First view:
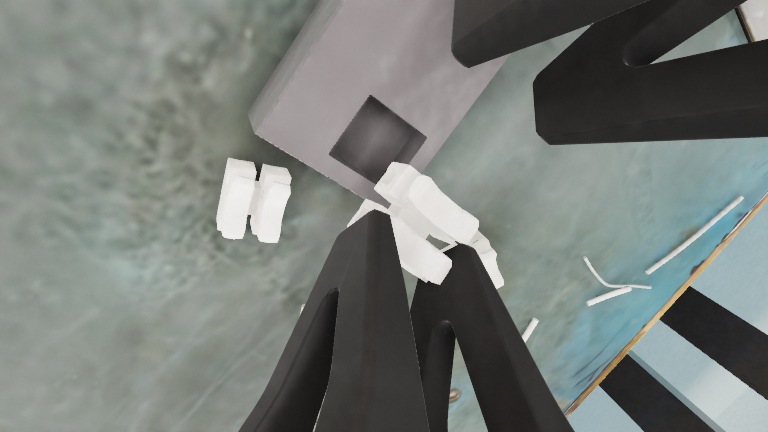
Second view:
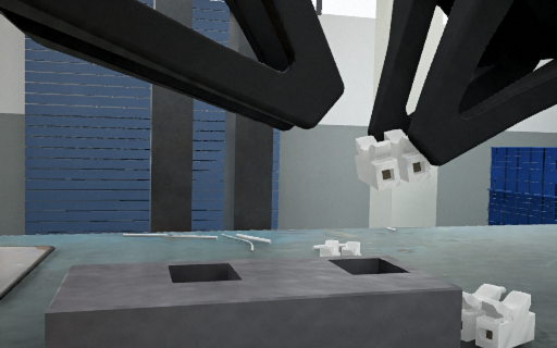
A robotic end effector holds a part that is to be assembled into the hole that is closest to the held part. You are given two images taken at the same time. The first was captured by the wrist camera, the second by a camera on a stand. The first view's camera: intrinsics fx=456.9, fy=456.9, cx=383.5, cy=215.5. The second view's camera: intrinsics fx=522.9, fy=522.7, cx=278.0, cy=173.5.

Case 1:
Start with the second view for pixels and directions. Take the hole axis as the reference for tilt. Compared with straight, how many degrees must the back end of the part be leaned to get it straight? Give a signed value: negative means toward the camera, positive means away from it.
+11°
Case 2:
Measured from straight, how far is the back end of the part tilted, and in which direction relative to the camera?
11°, toward the camera
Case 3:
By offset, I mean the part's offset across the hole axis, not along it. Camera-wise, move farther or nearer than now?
Nearer
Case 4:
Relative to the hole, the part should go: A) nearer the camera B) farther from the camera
A
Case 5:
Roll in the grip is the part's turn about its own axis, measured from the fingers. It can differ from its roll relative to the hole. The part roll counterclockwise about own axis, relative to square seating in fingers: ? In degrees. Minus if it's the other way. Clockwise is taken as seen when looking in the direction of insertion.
-15
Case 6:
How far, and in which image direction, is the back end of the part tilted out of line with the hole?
11° to the left
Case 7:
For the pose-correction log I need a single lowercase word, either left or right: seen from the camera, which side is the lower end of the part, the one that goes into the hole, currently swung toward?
right
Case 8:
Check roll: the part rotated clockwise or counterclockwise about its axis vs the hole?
clockwise
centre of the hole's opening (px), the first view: (379, 145)
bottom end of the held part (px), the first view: (400, 218)
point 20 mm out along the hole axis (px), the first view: (408, 172)
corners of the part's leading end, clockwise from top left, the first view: (392, 160), (450, 211), (408, 272), (345, 226)
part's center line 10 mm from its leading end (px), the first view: (422, 227)
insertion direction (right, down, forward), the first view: [-0.34, -0.44, 0.83]
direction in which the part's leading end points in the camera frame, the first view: [-0.41, -0.18, 0.89]
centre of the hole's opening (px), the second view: (366, 265)
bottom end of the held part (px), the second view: (393, 178)
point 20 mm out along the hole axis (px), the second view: (368, 201)
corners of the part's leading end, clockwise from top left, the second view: (358, 179), (406, 168), (432, 178), (378, 191)
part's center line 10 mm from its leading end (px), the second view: (388, 148)
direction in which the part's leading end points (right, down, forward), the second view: [0.20, 0.96, 0.20]
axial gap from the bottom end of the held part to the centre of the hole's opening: 27.1 mm
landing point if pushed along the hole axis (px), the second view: (390, 264)
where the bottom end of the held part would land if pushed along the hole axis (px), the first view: (363, 174)
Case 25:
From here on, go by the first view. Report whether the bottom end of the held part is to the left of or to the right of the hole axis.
left
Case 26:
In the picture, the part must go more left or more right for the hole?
More right
